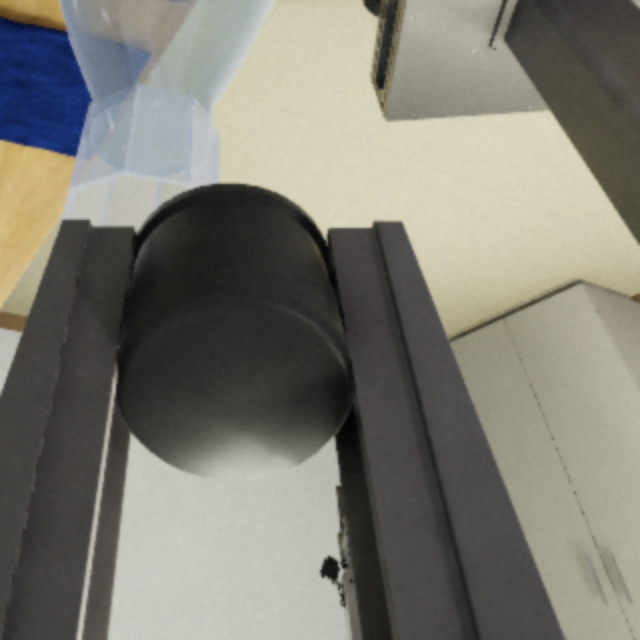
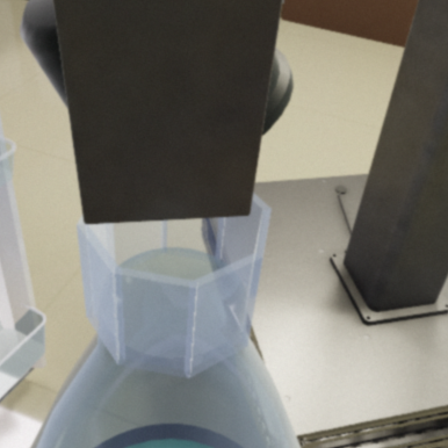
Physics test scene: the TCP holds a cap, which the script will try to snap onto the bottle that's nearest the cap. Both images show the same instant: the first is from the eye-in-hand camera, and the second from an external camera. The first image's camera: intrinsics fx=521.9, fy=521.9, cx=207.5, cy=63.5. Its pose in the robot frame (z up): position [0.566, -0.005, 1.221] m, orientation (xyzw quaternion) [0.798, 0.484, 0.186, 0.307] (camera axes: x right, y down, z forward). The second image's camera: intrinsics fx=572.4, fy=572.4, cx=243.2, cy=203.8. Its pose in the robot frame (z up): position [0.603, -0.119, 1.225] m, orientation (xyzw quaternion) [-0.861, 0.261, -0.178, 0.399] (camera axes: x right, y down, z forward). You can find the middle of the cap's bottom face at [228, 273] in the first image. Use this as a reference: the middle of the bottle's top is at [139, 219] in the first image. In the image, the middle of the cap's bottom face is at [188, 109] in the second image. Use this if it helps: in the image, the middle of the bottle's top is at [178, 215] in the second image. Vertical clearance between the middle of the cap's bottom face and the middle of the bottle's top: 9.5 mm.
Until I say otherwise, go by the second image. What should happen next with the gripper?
Tilt the cap's back end 25 degrees to the right and 3 degrees further from the camera, pivoting on its leading end. Move the cap 18 mm nearer to the camera. Then slide it straight on.
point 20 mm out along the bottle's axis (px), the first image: [127, 325]
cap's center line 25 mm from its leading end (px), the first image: [233, 393]
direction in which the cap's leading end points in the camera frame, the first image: [0.01, -0.30, 0.95]
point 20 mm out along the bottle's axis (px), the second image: [182, 105]
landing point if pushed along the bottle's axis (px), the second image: [186, 155]
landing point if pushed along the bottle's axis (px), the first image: [227, 226]
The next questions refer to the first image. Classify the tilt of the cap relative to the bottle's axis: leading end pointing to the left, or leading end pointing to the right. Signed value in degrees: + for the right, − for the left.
2
